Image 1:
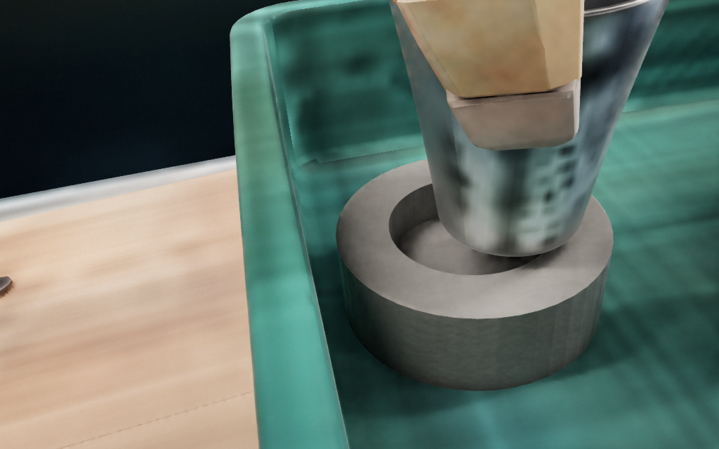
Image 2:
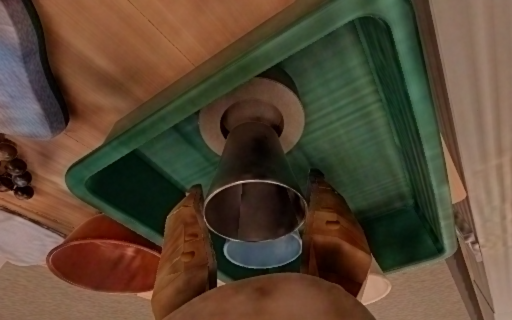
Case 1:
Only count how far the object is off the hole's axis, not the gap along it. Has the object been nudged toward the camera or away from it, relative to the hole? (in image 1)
Toward it

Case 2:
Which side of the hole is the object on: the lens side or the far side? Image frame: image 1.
the lens side

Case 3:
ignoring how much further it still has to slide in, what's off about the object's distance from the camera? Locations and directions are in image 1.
it's too close

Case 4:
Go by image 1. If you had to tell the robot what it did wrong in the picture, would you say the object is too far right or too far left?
I'd say it's too far right.

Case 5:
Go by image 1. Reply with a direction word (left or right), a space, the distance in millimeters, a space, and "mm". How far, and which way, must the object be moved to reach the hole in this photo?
left 12.2 mm

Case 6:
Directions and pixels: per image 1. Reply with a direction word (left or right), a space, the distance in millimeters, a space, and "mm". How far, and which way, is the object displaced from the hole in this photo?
right 12.2 mm
